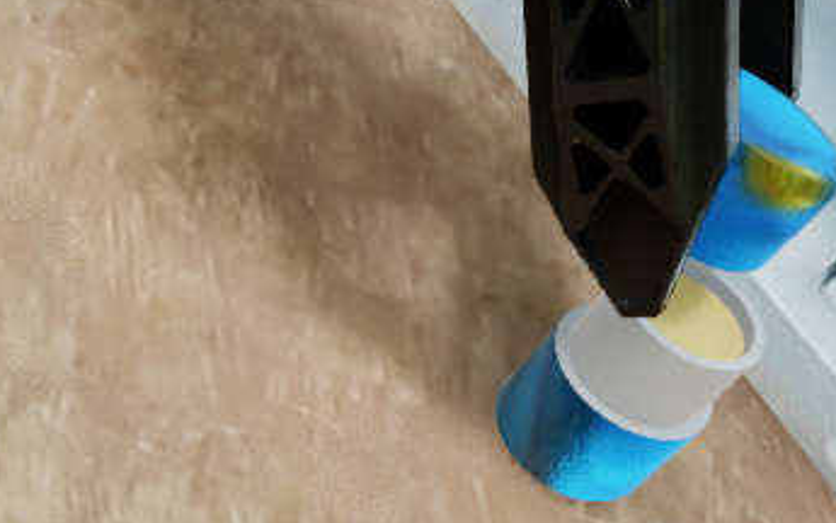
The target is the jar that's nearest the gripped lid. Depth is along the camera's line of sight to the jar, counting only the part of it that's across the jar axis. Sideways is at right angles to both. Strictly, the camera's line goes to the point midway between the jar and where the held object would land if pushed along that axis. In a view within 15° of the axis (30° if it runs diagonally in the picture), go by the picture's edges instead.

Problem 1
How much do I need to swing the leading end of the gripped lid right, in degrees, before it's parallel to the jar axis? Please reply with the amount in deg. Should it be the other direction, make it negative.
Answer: 2
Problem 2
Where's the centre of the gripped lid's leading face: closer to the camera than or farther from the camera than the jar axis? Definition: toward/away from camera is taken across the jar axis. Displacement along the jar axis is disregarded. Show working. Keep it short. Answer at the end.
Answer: Leading end at [680, 206], jar at [694, 309]
Gap along the axis ≈ 12.2 mm
Pushed straight on, it lands at [635, 255]
Its miss has a component of 6.8 px farther from the camera
Scale that way ≈ 3.42 px/mm
Offset = 6.8 / 3.42 = 2.0 mm
Answer: farther
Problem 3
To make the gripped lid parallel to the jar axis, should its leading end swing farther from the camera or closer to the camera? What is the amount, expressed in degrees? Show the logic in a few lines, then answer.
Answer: If it were straight, the gripped lid would be seen about 59° from end-on
It's seen about 70° from end-on
Its rear end leans 70 - 59 = 11° farther from the camera, so its leading end points closer to the camera
Answer: 11 degrees farther
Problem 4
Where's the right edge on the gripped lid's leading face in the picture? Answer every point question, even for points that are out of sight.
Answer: [759, 269]
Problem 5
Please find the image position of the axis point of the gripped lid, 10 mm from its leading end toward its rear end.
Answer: [724, 160]
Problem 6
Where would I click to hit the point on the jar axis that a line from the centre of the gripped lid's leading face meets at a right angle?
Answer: [742, 261]
